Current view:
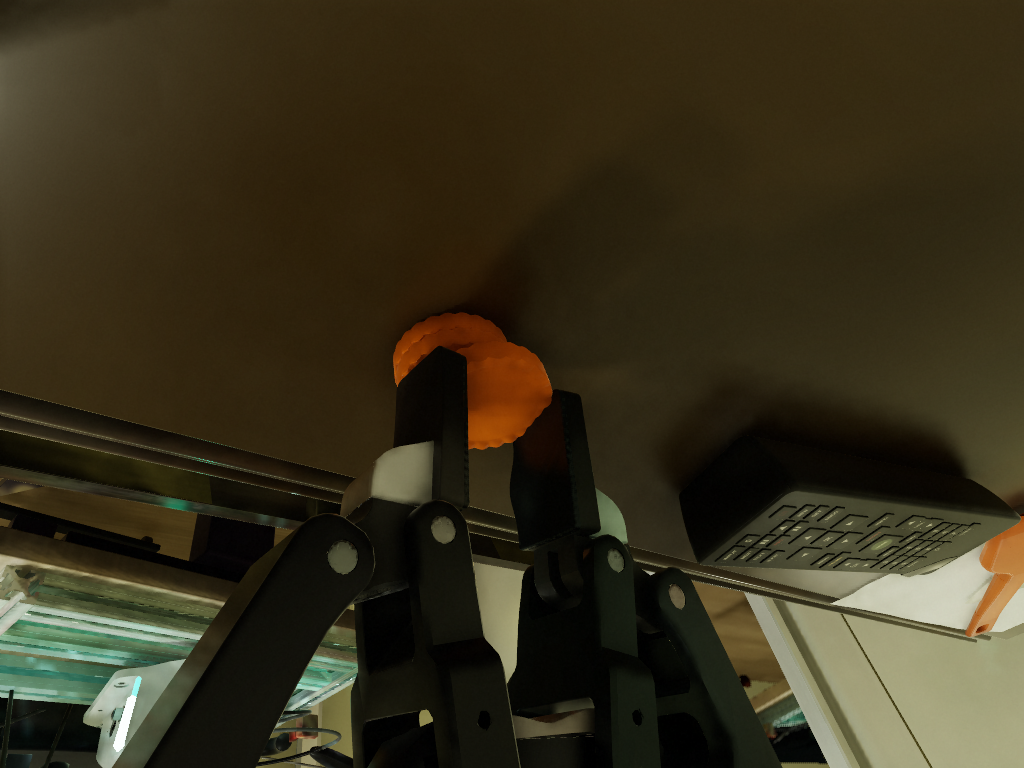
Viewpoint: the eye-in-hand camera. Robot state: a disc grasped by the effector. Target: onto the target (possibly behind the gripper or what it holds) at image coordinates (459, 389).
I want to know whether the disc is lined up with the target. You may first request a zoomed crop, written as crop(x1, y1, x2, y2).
crop(340, 170, 670, 500)
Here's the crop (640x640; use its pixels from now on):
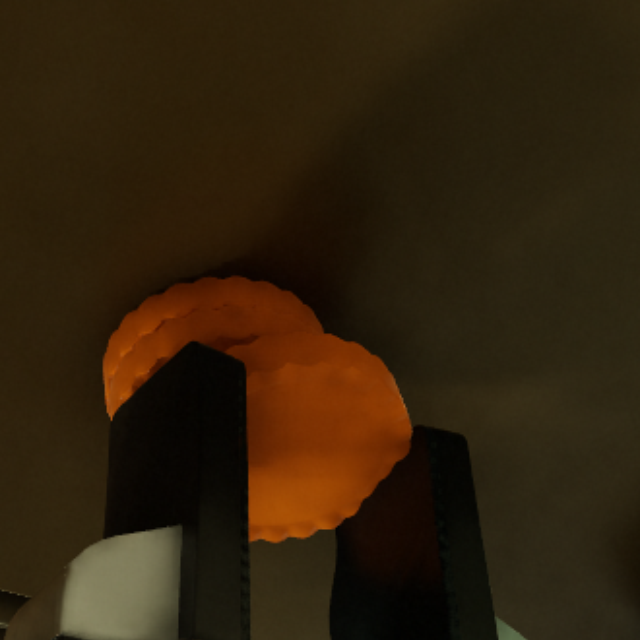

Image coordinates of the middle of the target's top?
(232, 426)

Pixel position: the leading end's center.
(281, 424)

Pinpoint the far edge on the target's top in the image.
(249, 500)

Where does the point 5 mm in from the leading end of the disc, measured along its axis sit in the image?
(288, 451)

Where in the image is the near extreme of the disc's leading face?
(264, 334)

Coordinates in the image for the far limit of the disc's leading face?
(295, 502)

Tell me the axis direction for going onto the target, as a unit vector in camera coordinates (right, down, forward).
[-0.19, -0.71, 0.67]

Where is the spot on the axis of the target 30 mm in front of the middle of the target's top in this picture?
(266, 610)

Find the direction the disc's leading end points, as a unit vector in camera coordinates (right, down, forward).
[-0.22, -0.68, 0.70]

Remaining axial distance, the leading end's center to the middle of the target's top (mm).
3.8 mm

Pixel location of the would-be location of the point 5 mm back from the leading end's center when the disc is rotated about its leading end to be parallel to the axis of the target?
(287, 452)

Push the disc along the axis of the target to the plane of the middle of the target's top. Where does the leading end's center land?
(276, 404)

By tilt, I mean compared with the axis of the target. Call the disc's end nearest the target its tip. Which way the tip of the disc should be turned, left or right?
It should be turned to the right.

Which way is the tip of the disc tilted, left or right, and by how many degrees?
Left, 2 degrees

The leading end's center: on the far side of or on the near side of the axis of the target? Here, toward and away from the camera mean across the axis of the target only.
Near side

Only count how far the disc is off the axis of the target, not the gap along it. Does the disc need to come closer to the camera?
No.

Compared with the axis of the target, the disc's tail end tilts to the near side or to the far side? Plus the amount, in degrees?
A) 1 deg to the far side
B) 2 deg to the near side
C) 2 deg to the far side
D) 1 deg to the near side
B

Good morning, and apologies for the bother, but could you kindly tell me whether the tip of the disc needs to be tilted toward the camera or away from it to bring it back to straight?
Toward

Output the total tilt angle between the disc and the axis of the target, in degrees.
3 deg
